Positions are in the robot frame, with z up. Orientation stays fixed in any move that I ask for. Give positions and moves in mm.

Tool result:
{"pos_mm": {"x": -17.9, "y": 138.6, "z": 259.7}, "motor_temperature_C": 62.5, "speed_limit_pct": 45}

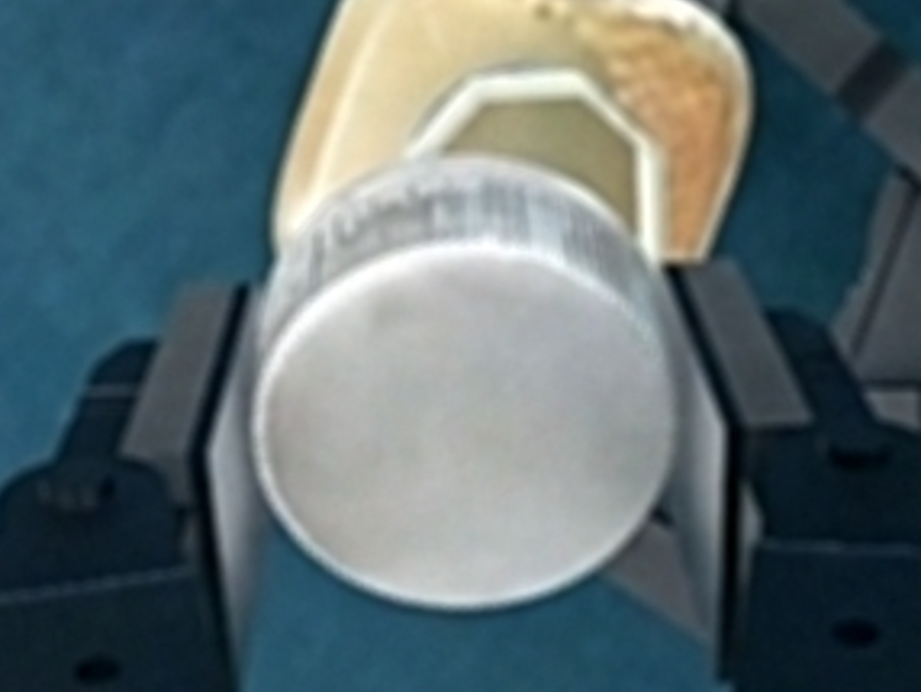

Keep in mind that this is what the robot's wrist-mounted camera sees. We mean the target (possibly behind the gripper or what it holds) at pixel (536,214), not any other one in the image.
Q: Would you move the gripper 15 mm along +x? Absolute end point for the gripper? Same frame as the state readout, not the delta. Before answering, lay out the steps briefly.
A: Now at {"x": -17.9, "y": 138.6, "z": 259.7}
Move by {"x": 15.0, "y": 0.0, "z": 0.0}
x: -17.9 + 15.0 = -2.9
y: 138.6 + 0.0 = 138.6
z: 259.7 + 0.0 = 259.7
Answer: {"x": -2.9, "y": 138.6, "z": 259.7}
